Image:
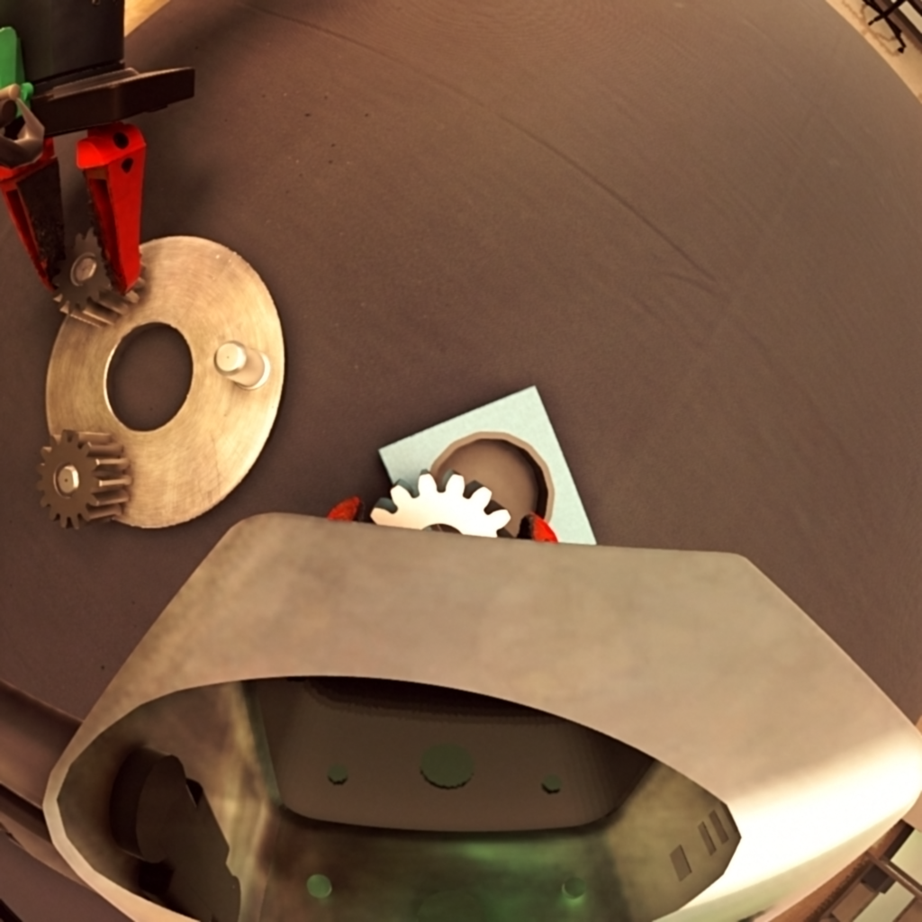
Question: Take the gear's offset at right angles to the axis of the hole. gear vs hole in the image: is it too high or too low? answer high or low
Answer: low

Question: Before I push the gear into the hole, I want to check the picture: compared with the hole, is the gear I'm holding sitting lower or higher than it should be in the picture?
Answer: lower

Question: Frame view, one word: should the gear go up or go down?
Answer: up

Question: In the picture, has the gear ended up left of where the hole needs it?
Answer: Yes

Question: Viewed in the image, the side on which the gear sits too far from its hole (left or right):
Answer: Left
